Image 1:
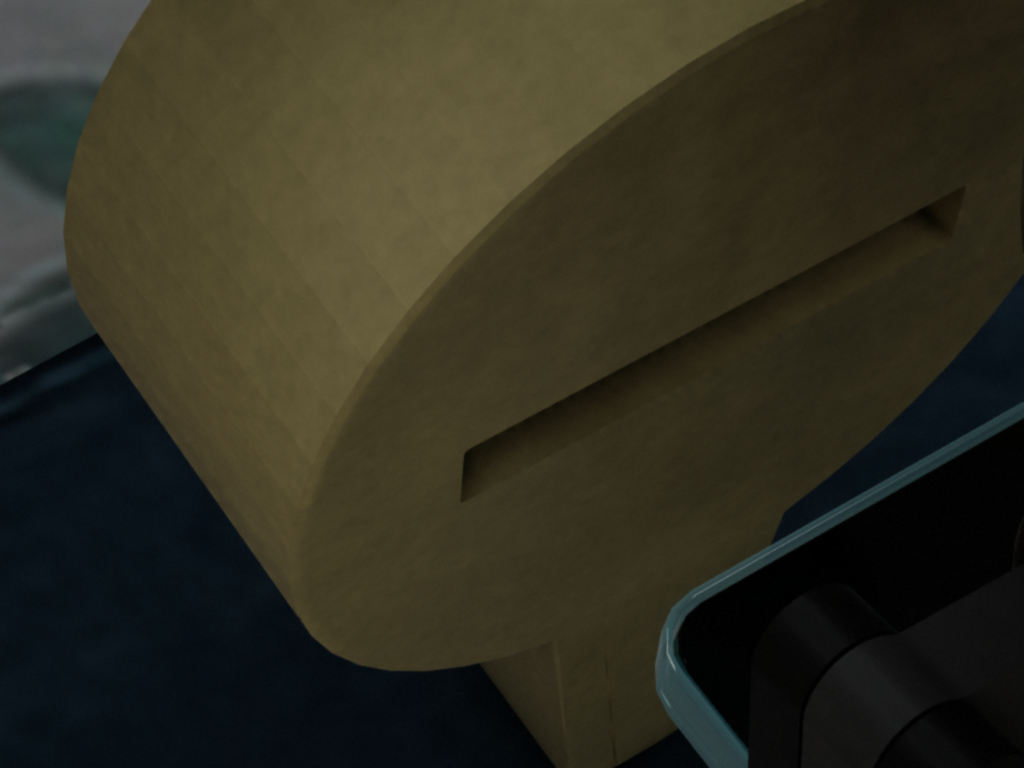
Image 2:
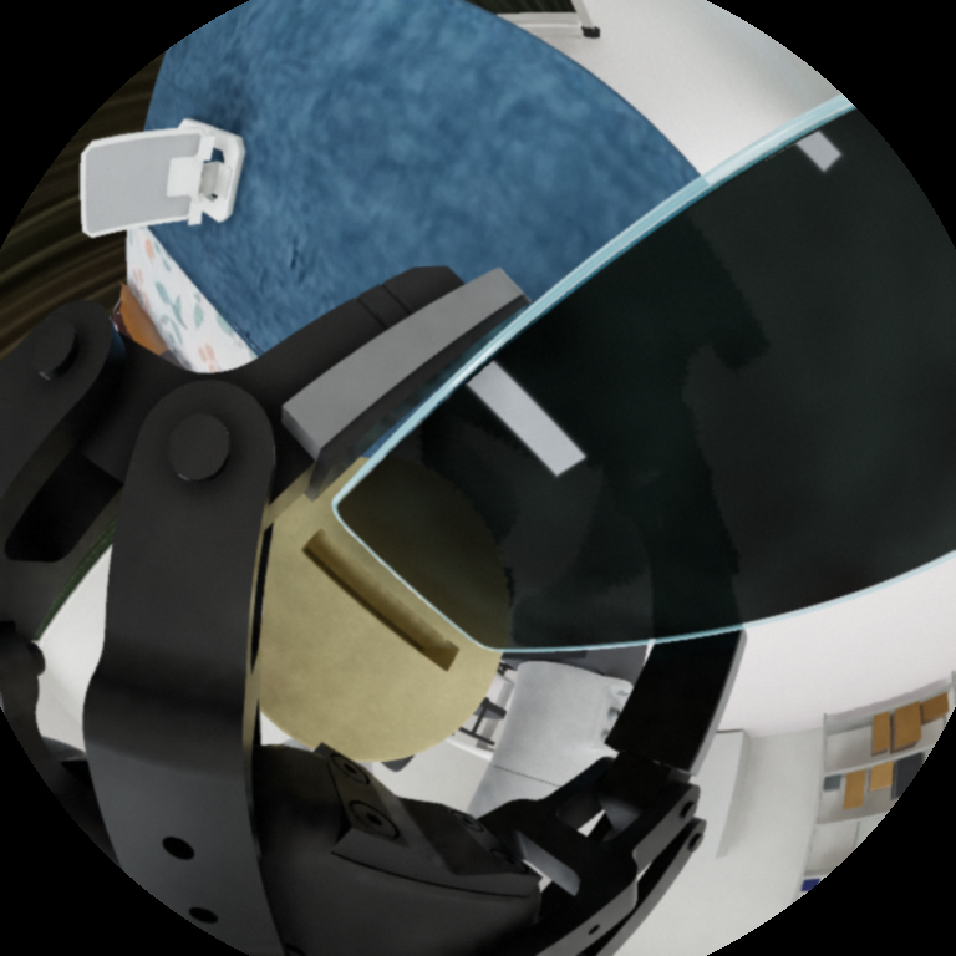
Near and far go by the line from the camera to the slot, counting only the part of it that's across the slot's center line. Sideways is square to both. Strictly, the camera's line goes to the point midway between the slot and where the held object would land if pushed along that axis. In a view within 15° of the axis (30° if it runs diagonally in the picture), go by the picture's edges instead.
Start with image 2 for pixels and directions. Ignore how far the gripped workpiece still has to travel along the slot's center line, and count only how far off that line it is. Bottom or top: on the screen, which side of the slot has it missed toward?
top
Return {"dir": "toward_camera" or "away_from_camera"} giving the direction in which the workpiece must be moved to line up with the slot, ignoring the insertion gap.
{"dir": "toward_camera"}
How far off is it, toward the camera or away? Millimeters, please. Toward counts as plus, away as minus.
-1 mm
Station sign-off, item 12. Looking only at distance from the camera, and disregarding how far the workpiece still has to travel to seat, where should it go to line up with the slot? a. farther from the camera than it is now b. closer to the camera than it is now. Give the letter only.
b
